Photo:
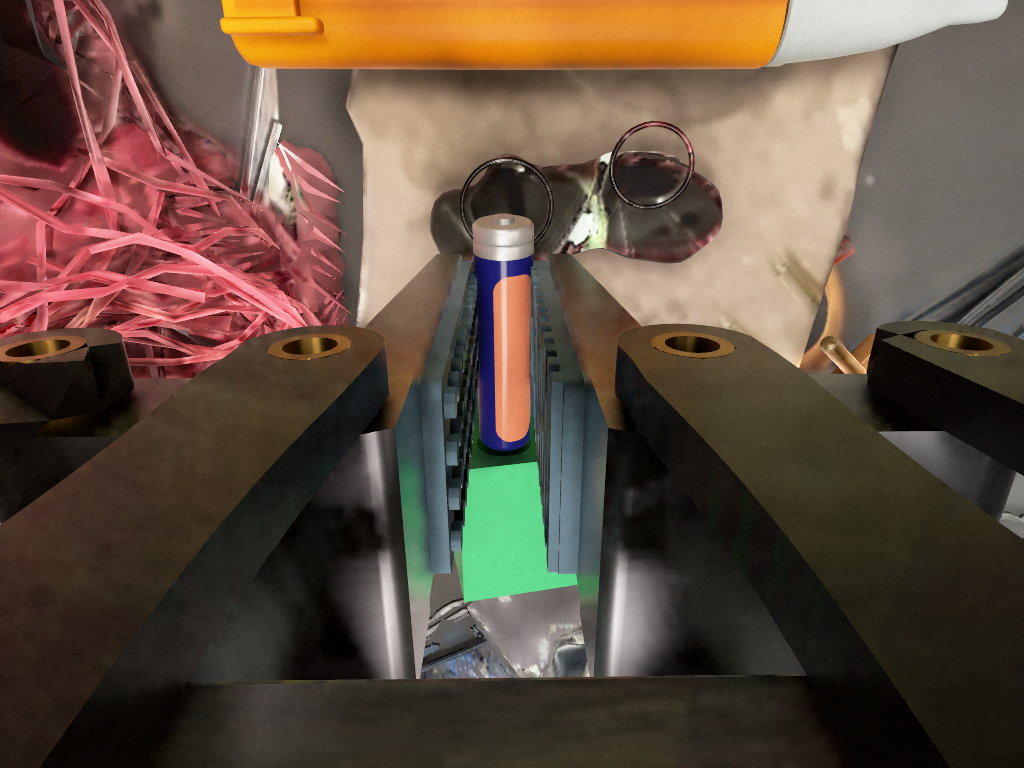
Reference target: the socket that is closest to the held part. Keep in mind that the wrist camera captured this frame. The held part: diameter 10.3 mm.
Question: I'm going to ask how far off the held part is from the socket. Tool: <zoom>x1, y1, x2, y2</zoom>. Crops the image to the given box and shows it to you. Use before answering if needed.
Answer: <zoom>390, 260, 670, 540</zoom>
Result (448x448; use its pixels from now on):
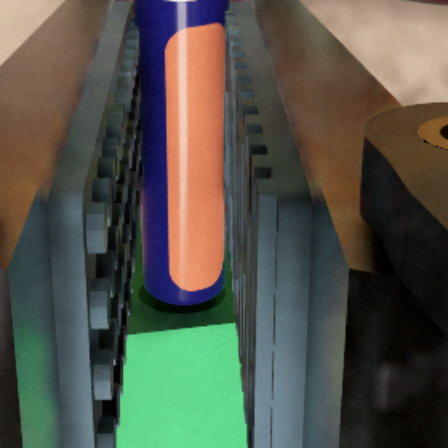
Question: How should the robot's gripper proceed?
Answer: Swing the held part's rear end 8° to the far side, pivoting on its leading end. Shift the held part 2.3 mm to the far side. Then slide it straight in.
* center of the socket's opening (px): [182, 292]
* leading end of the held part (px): [184, 283]
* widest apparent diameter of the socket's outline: 87 px
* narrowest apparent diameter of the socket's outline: 40 px
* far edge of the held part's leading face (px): [184, 261]
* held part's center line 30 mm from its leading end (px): [182, 60]
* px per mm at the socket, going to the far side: 3.6
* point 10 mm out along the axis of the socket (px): [181, 221]
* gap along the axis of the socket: 2.4 mm
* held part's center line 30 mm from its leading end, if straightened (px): [181, 49]
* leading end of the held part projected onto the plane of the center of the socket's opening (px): [184, 301]
